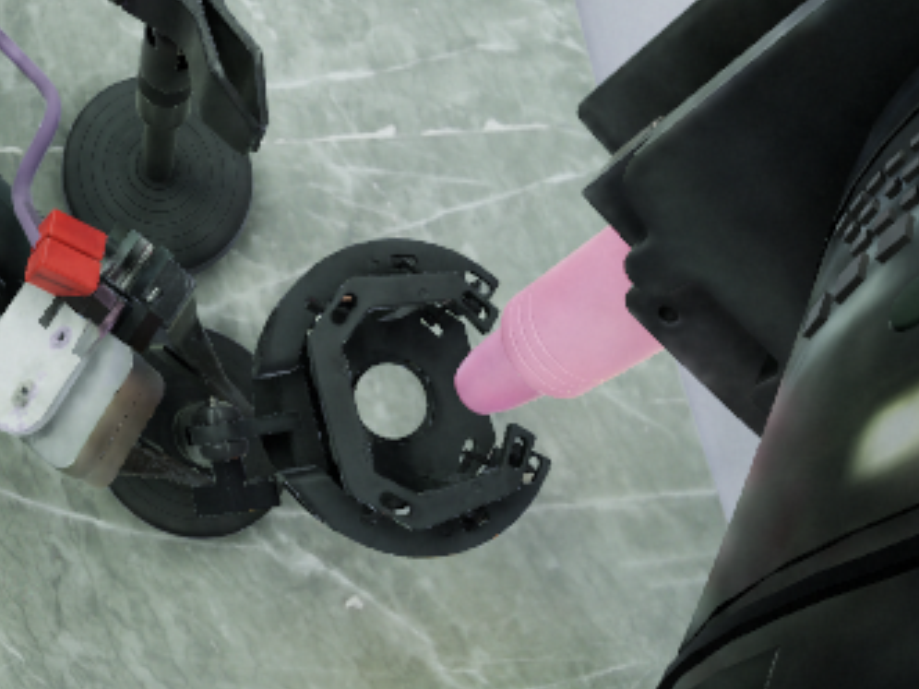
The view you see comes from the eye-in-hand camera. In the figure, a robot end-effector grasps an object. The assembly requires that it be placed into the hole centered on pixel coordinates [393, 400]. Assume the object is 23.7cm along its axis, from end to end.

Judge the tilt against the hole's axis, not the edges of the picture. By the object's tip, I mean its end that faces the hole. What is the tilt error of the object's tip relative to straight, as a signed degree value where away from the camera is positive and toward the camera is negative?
-15°

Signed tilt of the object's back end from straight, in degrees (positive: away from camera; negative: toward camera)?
+15°

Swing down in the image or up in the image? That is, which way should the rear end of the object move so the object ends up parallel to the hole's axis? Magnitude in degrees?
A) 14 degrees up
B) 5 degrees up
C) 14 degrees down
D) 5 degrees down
C

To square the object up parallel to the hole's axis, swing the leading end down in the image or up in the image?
Up

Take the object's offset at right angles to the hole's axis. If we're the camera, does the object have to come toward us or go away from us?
toward us

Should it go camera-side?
Yes.

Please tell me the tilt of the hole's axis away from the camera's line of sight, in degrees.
17 degrees

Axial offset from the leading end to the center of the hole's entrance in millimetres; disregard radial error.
Hard to tell at this size: probably 33 to 64 mm. A closer look would settle it.
